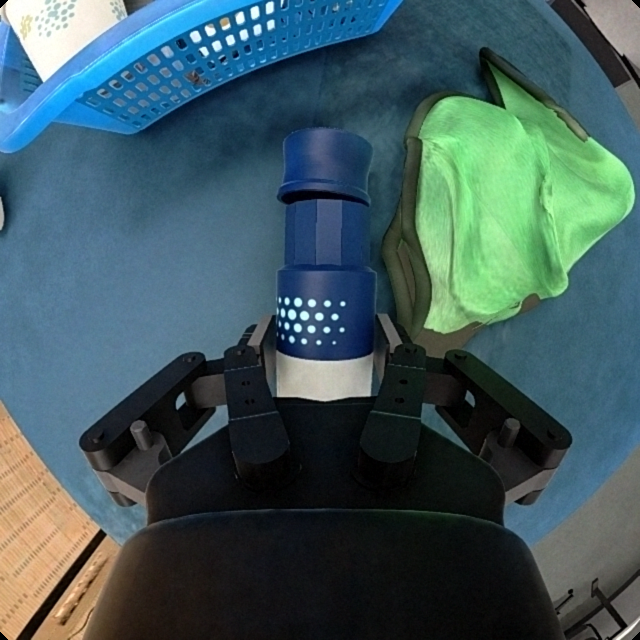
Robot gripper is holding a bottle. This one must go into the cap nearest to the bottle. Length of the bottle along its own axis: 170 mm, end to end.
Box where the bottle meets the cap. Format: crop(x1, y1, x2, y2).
crop(180, 160, 510, 490)
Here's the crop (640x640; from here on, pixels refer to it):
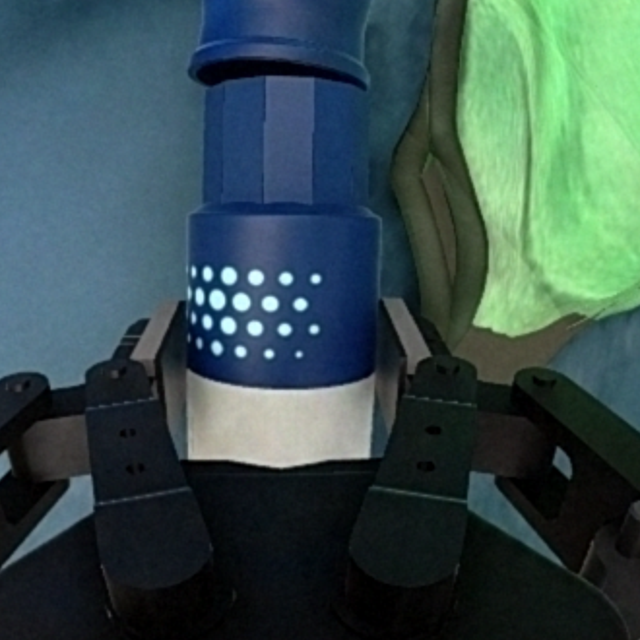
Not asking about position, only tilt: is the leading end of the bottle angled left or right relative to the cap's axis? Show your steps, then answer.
Leading end at [286, 94]
50 mm back along its center line: [282, 290]
If it were straight, that would be at [267, 289]
The difference has a component of 14.9 px right
At about 3.94 px/mm, that's 14.9 / 3.94 = 3.8 mm
Its rear end leans asin(3.8 / 50) = 4° that way, so its leading end points left
Answer: Left
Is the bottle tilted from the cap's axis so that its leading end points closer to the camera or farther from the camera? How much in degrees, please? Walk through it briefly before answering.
If it were straight, the bottle would be seen about 78° from end-on
It's seen about 78° from end-on
Its rear end leans 78 - 78 = 0°
Answer: 0 deg
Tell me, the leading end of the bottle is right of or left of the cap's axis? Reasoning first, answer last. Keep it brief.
Leading end at [286, 94], cap at [277, 82]
Gap along the axis ≈ 4.1 mm
Pushed straight in, it lands at [288, 79]
Its miss has a component of 10.4 px right
Scale that way ≈ 3.88 px/mm
Offset = 10.4 / 3.88 = 2.7 mm
Answer: Right
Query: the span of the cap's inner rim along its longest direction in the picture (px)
165
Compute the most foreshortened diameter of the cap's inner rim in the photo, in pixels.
37
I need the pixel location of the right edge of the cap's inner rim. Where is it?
[359, 92]
